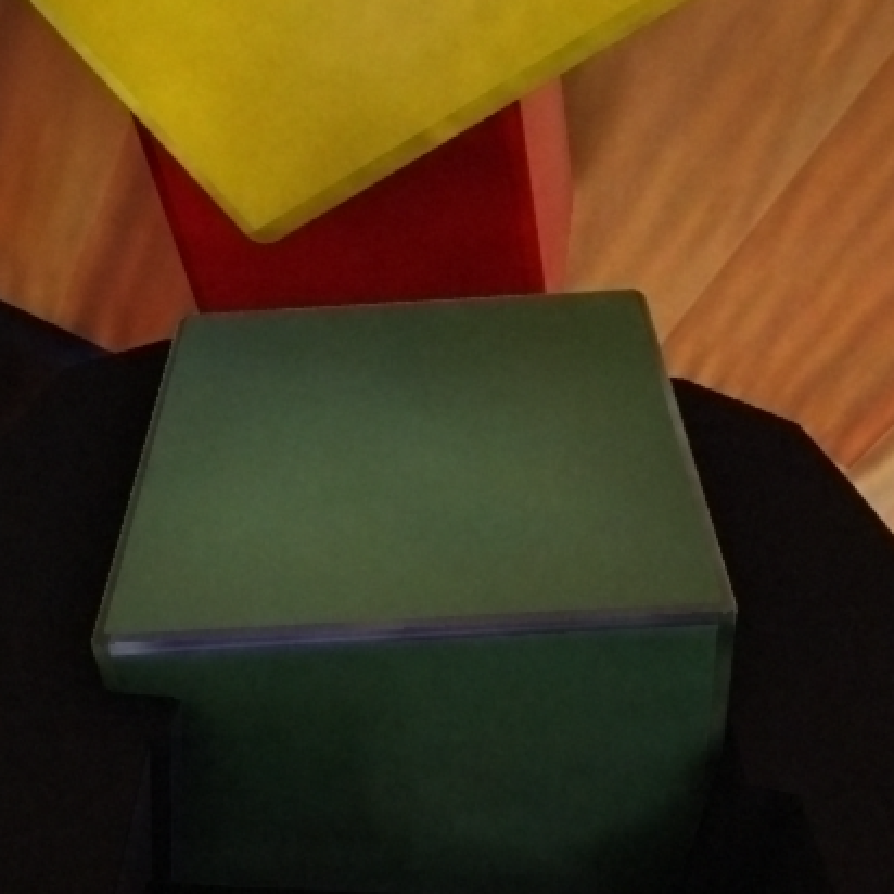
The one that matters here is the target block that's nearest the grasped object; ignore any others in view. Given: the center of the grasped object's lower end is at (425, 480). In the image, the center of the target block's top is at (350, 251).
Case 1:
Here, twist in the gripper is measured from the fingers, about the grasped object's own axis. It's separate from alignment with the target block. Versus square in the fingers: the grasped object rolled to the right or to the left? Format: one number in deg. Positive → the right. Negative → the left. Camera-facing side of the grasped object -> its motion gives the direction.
-10
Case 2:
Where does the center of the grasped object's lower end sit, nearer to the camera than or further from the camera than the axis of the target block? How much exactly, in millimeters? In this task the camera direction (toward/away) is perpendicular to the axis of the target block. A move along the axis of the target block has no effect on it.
0 mm
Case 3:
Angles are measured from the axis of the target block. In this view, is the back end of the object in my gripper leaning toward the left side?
No
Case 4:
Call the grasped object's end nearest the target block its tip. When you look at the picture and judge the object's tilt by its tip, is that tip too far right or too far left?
The tip is too far left.
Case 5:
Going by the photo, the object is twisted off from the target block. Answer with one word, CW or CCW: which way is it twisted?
CW
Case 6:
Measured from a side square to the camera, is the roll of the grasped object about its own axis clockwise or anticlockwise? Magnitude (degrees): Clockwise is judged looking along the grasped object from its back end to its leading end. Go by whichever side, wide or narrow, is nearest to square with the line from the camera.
Anticlockwise, 3°
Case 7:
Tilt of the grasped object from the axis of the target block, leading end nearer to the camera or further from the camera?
Further
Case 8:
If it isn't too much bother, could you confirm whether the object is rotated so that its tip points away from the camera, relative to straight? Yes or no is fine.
Yes
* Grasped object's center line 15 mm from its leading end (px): (427, 640)
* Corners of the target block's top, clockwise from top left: (119, 102), (512, 66), (556, 384), (221, 397)
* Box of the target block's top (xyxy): [119, 66, 556, 397]
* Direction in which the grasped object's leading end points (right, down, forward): [-0.01, -0.58, 0.81]
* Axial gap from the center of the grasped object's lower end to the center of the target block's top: 23 mm
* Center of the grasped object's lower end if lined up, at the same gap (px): (288, 440)
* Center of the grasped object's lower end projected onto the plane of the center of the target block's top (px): (465, 285)
